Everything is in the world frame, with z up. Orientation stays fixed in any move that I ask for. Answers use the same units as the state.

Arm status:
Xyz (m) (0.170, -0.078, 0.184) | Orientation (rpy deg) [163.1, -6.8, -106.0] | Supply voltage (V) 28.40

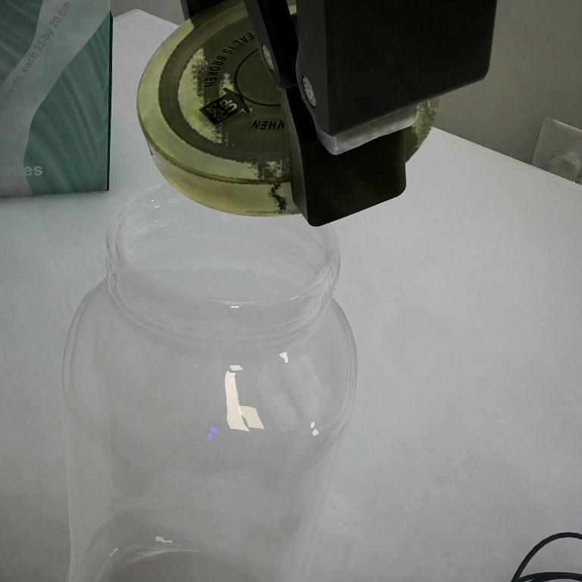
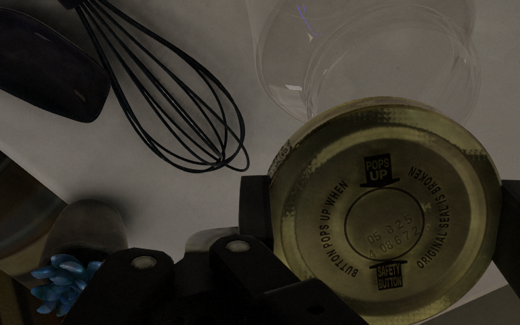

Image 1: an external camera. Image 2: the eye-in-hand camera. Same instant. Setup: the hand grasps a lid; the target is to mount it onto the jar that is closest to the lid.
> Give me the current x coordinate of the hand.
0.170
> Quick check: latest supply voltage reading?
28.40 V
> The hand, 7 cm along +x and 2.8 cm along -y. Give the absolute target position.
(0.240, -0.106, 0.184)
